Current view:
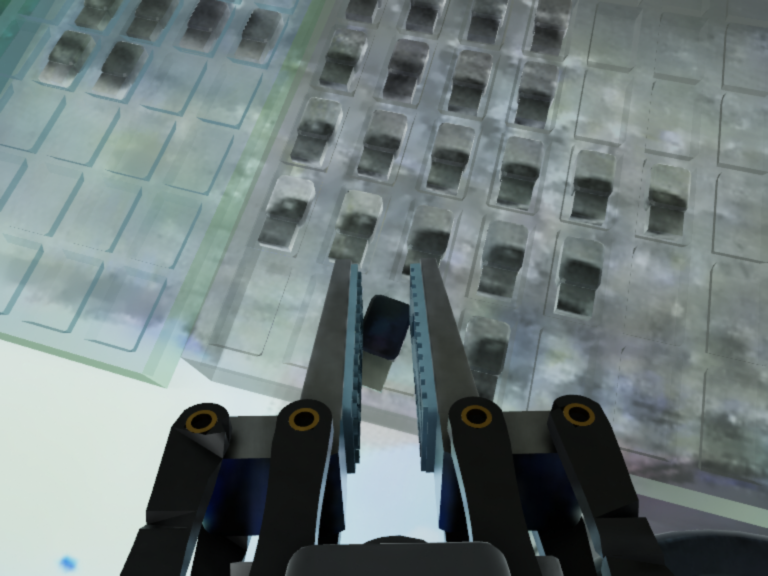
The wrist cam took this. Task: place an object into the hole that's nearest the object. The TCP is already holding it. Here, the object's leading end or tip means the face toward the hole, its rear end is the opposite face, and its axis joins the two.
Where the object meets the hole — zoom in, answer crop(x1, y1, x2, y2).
crop(200, 230, 440, 470)
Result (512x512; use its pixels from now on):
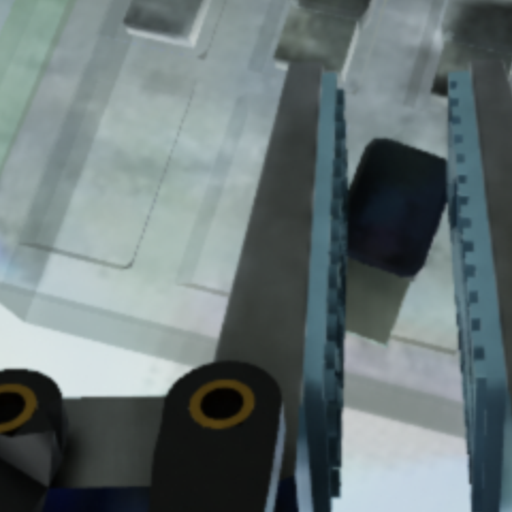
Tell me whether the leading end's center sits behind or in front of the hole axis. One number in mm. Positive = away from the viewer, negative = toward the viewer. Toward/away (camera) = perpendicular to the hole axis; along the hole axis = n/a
-3.2
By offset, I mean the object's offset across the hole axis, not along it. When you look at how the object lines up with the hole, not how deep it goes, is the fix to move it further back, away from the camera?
Yes
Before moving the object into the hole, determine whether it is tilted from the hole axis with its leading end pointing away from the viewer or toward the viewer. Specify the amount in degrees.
6° away
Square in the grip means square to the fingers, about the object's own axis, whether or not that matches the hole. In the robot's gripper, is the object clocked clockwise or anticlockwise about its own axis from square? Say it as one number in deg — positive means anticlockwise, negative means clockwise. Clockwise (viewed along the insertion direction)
-21
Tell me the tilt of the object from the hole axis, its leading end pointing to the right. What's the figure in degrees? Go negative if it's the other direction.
-1
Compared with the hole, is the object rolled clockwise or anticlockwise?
Clockwise
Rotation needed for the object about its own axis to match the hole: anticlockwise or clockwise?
Anticlockwise
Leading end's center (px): (382, 245)
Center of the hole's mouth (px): (428, 237)
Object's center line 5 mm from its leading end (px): (382, 238)
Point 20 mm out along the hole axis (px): (427, 195)
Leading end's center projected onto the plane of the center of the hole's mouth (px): (385, 260)
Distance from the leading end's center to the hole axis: 7.9 mm
